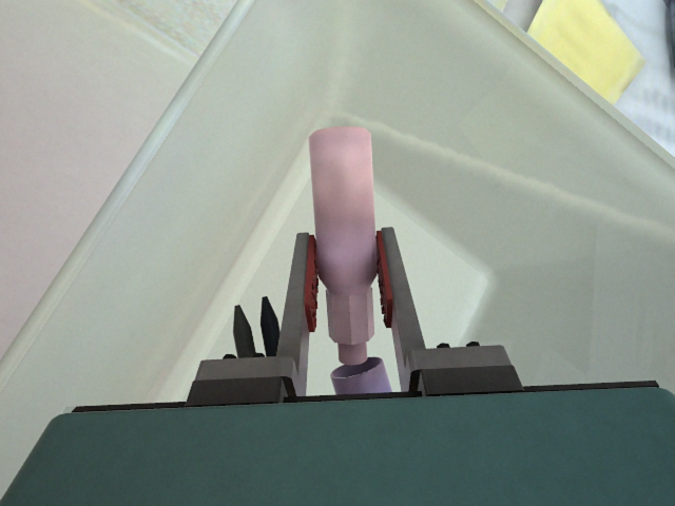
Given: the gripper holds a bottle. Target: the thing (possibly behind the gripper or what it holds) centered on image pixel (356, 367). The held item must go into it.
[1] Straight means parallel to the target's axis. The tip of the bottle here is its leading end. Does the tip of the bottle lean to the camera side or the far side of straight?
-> It leans to the far side, by 13°.
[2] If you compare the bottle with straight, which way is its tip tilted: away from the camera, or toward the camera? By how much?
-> Away from the camera, 13 degrees
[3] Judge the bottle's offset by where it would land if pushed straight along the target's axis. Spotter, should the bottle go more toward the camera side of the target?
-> No
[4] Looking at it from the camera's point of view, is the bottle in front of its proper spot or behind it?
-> front
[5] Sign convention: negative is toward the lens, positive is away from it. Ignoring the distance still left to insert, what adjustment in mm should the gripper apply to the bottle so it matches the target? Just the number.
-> 5
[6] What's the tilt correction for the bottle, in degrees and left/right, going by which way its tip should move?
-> 12° right
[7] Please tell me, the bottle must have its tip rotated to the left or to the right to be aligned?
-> To the right.
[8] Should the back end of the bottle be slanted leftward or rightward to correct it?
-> It should be slanted leftward.
